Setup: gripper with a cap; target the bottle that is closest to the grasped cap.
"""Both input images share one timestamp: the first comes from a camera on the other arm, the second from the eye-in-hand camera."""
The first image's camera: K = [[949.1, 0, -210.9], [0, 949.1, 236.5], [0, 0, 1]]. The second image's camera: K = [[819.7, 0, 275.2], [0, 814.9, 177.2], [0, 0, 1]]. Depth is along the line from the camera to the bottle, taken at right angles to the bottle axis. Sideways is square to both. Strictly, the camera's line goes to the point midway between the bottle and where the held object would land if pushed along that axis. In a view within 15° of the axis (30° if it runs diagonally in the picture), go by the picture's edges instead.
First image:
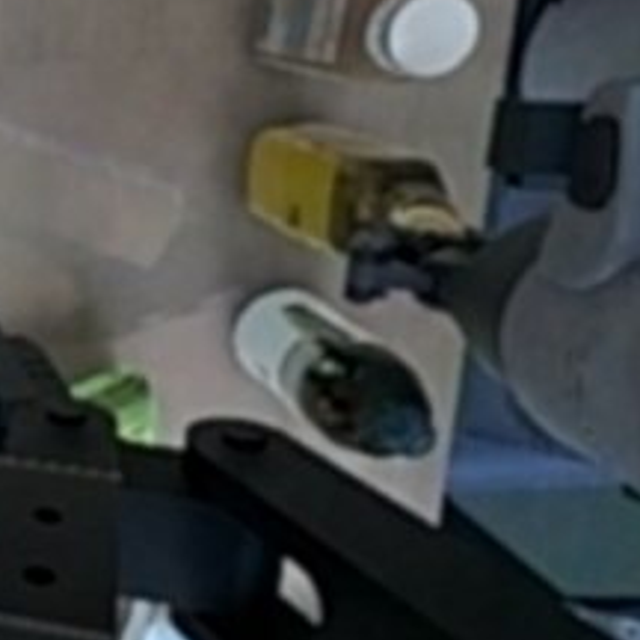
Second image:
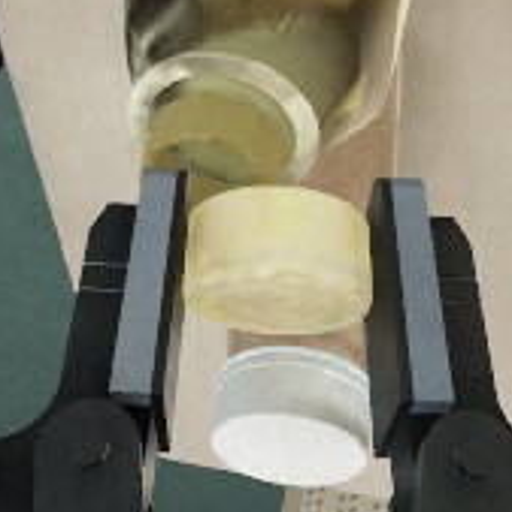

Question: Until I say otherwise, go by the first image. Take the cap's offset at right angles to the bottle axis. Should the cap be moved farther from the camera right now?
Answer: Yes
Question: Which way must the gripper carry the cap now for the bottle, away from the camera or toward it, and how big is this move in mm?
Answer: Away from the camera, 12.3 mm.
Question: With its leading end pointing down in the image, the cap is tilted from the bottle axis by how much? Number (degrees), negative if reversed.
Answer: 8.9
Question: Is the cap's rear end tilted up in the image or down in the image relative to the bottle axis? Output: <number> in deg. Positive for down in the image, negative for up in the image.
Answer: -8.9
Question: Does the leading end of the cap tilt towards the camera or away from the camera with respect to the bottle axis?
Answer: away
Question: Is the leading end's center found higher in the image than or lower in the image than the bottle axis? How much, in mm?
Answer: lower, 5.8 mm
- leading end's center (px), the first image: (420, 235)
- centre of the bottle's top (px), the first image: (439, 231)
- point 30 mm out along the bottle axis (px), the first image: (478, 247)
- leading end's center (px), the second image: (276, 225)
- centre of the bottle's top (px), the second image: (206, 184)
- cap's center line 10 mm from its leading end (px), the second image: (274, 281)
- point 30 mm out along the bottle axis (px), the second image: (157, 331)
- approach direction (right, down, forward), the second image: [0.18, -0.72, 0.67]
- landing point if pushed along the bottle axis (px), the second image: (284, 195)
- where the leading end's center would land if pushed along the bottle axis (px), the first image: (412, 232)
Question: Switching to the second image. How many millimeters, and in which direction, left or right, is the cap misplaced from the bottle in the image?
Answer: 13.3 mm, right
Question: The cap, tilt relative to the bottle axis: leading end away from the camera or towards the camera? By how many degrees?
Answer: towards, 11.9 deg
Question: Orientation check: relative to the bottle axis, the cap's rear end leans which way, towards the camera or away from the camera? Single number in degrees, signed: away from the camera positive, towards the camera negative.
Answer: 11.9
